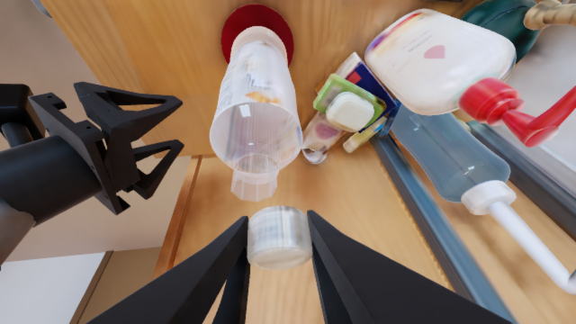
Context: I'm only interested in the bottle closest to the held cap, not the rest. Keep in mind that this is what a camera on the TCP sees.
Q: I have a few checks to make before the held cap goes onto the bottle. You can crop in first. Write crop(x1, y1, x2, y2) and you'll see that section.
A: crop(200, 130, 370, 300)
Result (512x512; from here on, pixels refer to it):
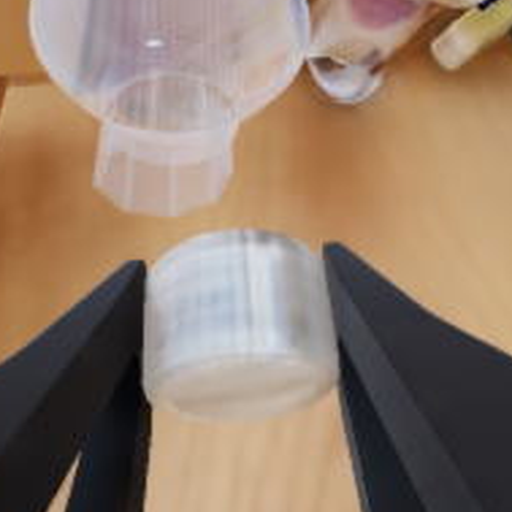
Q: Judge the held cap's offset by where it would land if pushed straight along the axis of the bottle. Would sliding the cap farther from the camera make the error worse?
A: Yes
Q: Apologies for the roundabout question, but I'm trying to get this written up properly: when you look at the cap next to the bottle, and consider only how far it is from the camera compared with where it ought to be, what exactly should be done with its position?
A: Move it closer to the camera
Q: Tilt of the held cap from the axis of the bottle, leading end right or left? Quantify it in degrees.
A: 0.0°
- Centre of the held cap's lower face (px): [236, 272]
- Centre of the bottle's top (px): [163, 179]
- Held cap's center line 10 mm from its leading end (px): [239, 330]
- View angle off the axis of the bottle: 52.6°
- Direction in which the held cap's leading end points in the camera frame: [-0.09, -0.71, 0.70]
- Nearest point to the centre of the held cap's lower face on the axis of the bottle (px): [160, 255]
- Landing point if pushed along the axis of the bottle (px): [231, 197]
